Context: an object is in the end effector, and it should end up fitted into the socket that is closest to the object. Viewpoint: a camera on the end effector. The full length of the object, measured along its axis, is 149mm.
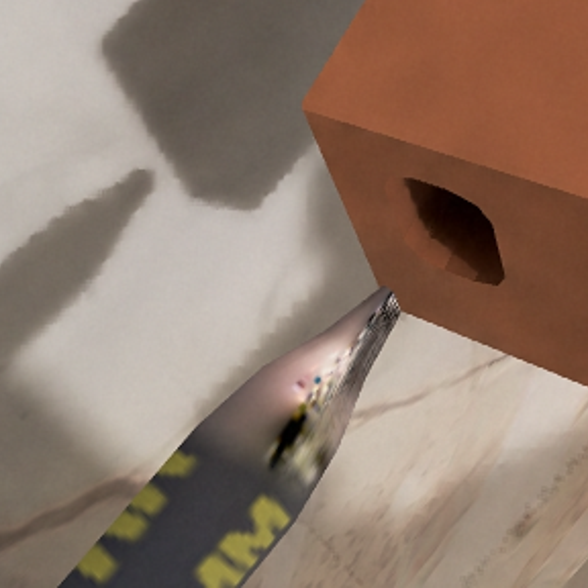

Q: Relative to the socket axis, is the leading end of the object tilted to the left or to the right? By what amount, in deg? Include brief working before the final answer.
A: Leading end at (392, 299)
20 mm back along its center line: (237, 484)
If it were straight, that would be at (278, 513)
The difference has a component of 50.5 px to the left
At about 12.96 px/mm, that's 50.5 / 12.96 = 3.9 mm
Its tail end leans asin(3.9 / 20) = 11° that way, so its leading end points to the right
Final answer: 11 degrees right

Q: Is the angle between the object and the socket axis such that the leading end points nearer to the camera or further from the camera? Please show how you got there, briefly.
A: If it were straight, the object would be seen about 71° from end-on
It's seen about 76° from end-on
Its tail end leans 76 - 71 = 5° further from the camera, so its leading end points nearer to the camera
Final answer: nearer

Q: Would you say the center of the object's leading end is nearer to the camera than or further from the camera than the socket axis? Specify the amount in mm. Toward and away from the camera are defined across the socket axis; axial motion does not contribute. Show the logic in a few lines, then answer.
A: Leading end at (392, 299), socket at (445, 232)
Gap along the axis ≈ 4.1 mm
Pushed straight in, it lands at (413, 259)
Its miss has a component of 38.3 px further from the camera
Scale that way ≈ 4.54 px/mm
Offset = 38.3 / 4.54 = 8.4 mm
Final answer: 8.4 mm further
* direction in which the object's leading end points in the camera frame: [0.67, -0.69, 0.26]
